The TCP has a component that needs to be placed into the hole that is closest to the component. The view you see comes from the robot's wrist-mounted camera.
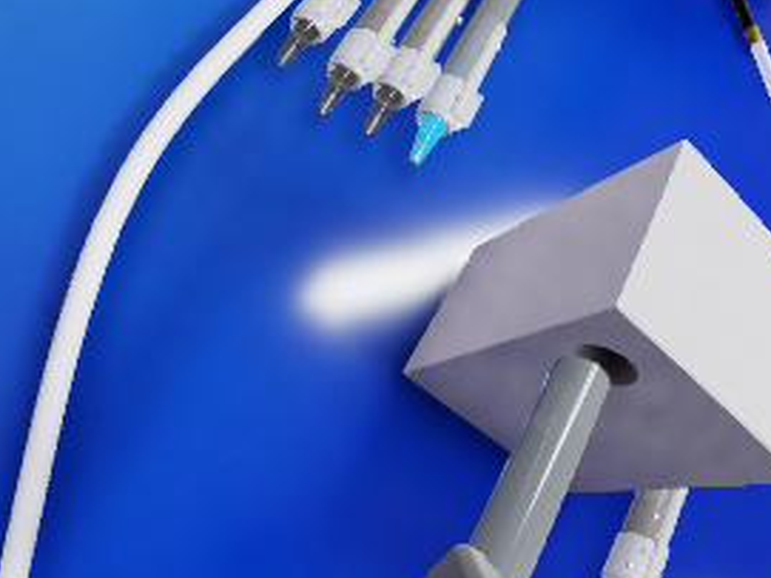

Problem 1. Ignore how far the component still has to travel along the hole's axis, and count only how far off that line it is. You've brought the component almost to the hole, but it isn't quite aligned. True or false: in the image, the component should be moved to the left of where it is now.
False

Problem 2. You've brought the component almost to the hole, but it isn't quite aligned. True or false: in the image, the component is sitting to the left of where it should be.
True

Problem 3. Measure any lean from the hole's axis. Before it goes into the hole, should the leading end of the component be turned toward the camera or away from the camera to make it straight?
toward

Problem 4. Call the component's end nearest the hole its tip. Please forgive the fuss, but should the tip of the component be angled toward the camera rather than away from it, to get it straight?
Yes

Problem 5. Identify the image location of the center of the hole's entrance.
(605, 366)

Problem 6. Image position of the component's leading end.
(581, 373)

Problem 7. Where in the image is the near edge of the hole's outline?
(612, 350)

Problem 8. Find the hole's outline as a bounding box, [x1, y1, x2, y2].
[572, 344, 638, 386]

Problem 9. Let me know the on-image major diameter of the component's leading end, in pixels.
60 px

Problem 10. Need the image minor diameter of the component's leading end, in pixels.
30 px

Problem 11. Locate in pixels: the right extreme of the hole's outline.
(637, 380)

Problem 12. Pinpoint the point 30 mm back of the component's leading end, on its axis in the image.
(510, 536)

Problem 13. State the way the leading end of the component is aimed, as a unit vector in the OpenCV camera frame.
[0.40, -0.77, 0.50]

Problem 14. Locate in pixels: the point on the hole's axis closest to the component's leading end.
(597, 383)

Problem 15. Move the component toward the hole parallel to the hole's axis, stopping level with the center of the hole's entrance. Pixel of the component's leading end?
(589, 357)

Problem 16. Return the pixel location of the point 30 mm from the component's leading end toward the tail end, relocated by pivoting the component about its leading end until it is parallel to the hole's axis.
(506, 537)
